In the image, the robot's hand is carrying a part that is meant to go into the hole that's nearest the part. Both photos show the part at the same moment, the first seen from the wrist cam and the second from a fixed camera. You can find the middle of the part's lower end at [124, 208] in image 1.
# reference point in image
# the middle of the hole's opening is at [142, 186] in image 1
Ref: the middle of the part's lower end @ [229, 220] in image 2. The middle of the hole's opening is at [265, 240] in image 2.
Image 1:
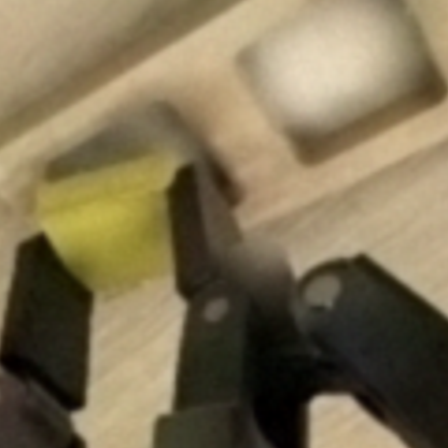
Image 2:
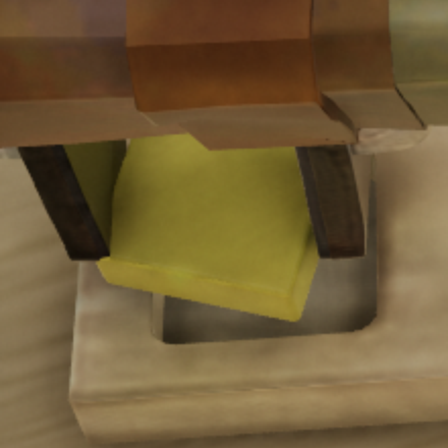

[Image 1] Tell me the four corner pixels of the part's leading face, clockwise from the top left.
[36, 184], [174, 146], [205, 231], [81, 262]
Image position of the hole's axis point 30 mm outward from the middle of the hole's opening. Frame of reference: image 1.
[144, 276]
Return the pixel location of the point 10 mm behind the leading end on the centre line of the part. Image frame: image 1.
[127, 241]
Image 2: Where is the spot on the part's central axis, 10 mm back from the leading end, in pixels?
[217, 191]
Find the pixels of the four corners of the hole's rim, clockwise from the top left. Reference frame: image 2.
[158, 155], [375, 141], [378, 331], [148, 346]
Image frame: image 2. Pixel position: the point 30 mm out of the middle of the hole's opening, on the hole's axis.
[235, 128]
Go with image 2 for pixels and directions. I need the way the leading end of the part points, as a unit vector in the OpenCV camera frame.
[0.05, 0.40, 0.91]
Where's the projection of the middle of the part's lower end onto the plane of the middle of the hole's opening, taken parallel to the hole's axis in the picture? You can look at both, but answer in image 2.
[235, 239]
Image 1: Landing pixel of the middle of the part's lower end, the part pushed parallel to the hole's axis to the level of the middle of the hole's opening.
[124, 193]
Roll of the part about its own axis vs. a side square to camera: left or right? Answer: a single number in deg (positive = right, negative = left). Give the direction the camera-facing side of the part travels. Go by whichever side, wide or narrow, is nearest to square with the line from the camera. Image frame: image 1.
-14
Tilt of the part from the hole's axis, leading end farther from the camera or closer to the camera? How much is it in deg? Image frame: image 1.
closer, 8 degrees
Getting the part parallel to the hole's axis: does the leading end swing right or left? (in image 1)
right
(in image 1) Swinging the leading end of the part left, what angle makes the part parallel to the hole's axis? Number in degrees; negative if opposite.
-4
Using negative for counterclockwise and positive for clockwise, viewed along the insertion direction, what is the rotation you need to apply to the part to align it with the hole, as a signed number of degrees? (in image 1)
-17°
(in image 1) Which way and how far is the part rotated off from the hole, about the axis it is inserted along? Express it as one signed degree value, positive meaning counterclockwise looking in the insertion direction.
-17°
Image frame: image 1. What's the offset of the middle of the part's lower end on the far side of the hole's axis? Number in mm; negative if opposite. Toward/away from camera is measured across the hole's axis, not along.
2.2
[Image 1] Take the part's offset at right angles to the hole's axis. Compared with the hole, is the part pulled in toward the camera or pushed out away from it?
Pushed out
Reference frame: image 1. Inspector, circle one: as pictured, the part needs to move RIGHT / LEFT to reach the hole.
Right
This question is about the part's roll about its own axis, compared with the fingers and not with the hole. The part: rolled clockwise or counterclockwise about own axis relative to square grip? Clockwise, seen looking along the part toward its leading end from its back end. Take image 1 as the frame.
clockwise
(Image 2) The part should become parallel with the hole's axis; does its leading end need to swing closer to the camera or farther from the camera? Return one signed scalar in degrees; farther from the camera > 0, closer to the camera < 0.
-8
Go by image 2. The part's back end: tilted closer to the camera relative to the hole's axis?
yes
